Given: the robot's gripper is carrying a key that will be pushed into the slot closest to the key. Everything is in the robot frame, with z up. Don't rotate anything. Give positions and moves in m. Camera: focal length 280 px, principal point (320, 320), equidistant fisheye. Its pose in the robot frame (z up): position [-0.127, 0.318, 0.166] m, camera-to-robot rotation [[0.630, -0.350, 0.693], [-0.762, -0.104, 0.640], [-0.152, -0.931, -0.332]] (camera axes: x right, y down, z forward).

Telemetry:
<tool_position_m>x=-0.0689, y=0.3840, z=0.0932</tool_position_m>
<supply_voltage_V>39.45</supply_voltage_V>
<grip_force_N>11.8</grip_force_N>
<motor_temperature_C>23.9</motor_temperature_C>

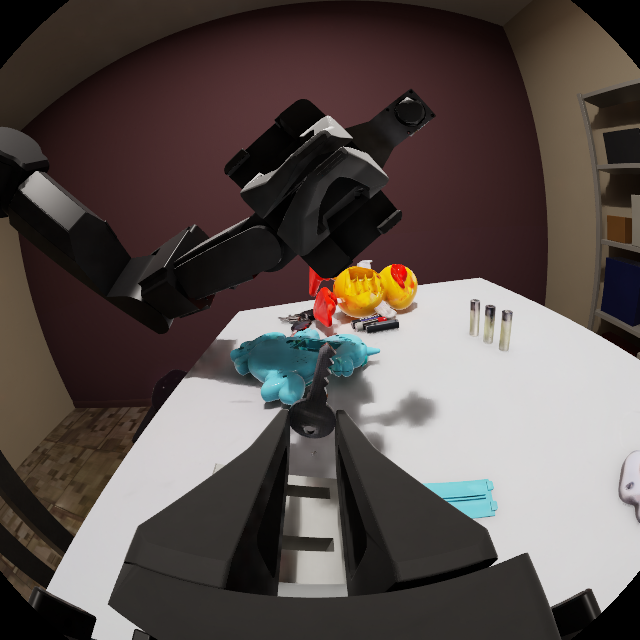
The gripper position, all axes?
x=-0.0689, y=0.3840, z=0.0932
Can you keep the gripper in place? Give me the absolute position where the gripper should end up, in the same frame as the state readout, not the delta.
x=-0.0689, y=0.3840, z=0.0932
